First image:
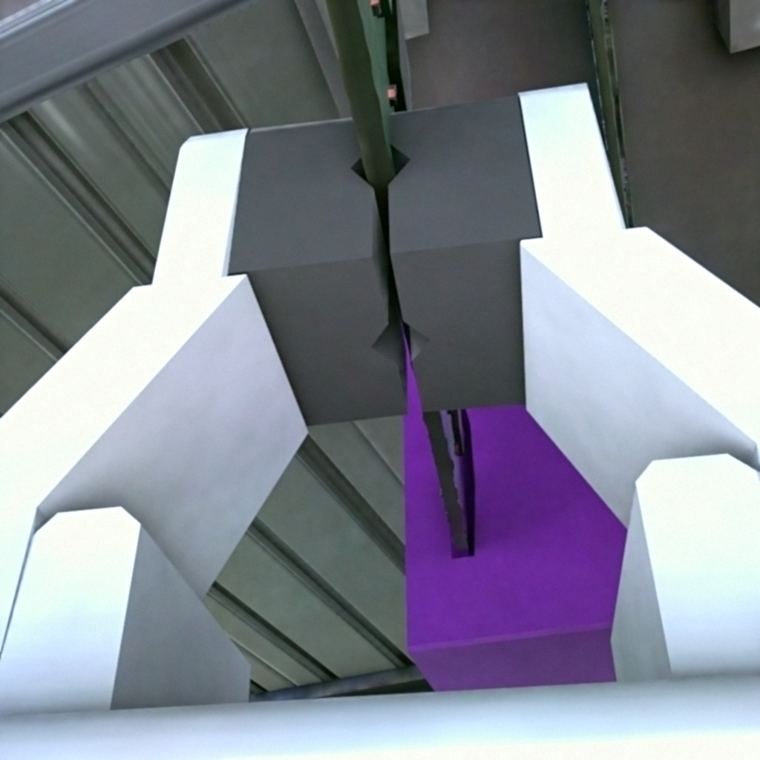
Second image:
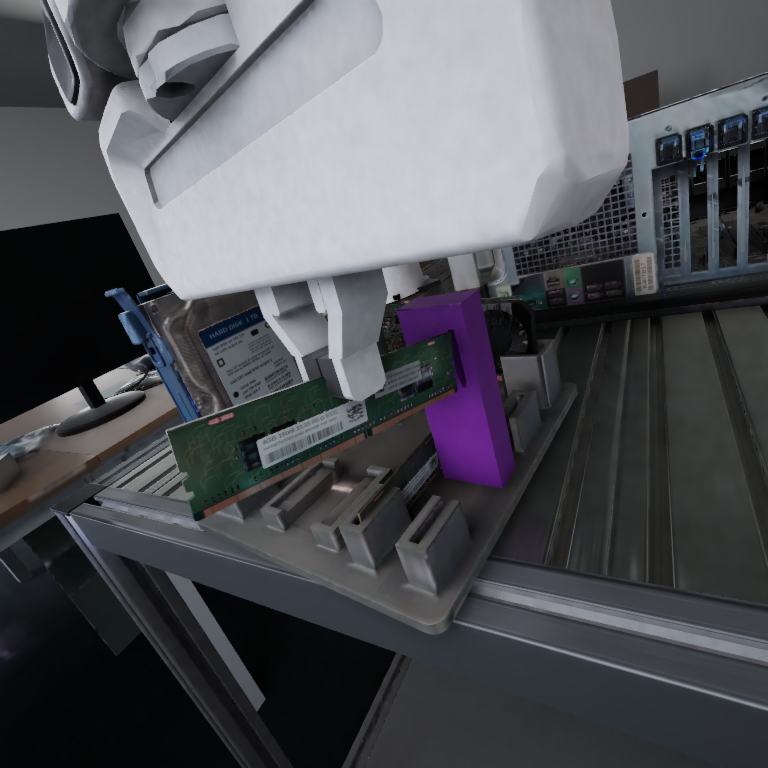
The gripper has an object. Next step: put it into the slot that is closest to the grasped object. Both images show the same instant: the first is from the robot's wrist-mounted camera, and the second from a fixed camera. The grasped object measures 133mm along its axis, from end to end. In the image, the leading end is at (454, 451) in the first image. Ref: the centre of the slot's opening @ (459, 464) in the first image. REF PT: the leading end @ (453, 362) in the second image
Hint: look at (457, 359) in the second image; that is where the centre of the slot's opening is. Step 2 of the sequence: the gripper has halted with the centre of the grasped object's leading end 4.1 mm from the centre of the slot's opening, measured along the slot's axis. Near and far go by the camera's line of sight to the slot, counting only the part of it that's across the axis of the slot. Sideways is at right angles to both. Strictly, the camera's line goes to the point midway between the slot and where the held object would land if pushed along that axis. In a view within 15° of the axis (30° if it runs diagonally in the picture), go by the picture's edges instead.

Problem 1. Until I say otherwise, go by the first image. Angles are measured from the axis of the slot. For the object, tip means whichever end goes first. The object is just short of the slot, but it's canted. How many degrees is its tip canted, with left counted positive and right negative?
+5°
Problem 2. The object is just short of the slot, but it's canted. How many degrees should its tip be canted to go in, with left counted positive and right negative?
-5°
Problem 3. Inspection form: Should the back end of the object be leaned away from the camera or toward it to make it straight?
The back end should be leaned 12° away from the camera.
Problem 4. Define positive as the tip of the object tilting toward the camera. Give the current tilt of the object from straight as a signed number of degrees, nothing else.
-12
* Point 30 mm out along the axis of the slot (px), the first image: (405, 338)
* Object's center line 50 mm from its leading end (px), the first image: (416, 247)
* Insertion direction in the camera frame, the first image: [0.30, 0.61, 0.73]
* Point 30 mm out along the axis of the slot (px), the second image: (427, 387)
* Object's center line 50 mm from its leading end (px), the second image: (380, 392)
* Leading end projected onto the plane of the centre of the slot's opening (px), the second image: (456, 358)
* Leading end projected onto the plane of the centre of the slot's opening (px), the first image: (460, 465)
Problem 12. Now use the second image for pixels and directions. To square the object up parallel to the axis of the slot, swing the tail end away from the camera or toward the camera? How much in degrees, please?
Toward, 1°
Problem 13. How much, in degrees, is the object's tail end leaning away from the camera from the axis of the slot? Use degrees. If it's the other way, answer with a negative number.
1
